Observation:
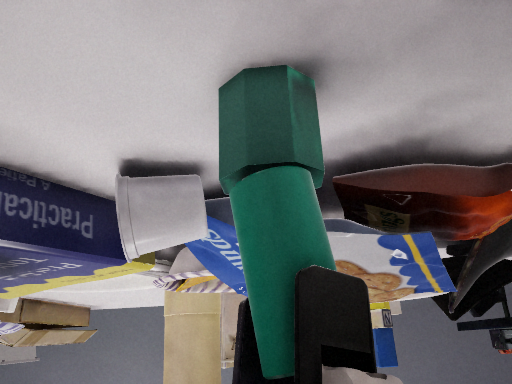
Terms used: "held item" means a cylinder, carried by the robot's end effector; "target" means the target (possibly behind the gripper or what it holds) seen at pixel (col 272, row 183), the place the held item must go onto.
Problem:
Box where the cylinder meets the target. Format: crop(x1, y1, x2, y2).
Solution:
crop(130, 90, 370, 330)
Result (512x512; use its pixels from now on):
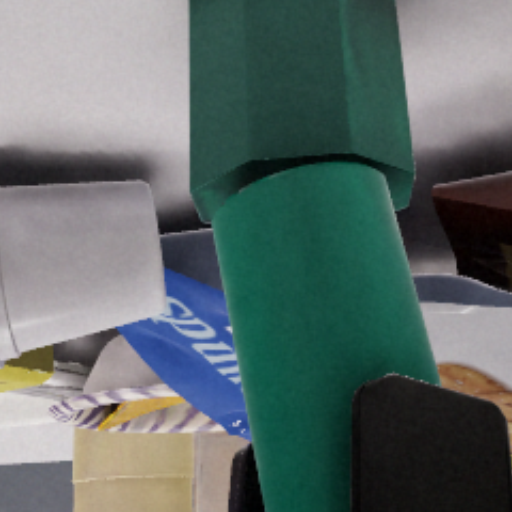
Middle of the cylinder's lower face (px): [297, 201]
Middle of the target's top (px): [303, 199]
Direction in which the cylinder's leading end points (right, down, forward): [-0.23, -0.91, 0.34]
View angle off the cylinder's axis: 69°
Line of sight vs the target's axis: 69°
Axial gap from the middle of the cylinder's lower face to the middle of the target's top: 3.3 mm
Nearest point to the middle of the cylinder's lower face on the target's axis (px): [304, 216]
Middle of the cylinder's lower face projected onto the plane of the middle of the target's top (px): [296, 182]
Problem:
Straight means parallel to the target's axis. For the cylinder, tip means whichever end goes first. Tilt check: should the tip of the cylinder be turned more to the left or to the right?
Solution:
right
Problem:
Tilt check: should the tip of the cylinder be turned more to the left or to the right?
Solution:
right
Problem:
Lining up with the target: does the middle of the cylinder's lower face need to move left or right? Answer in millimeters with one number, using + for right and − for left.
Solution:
1.0
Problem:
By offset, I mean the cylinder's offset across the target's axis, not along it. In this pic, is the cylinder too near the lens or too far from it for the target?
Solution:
Too near
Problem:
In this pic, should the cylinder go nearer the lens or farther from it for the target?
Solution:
Farther
